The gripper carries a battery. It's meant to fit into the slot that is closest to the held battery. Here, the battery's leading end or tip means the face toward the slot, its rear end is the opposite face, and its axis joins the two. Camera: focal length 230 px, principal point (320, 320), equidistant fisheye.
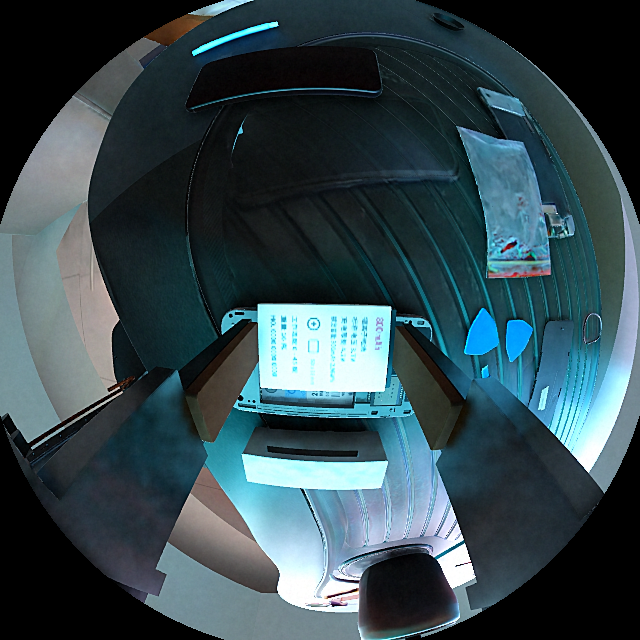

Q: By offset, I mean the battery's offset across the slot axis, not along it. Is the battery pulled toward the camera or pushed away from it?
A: pulled

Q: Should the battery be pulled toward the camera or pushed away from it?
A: pushed

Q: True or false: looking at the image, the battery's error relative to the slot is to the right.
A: True

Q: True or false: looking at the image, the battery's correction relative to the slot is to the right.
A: False
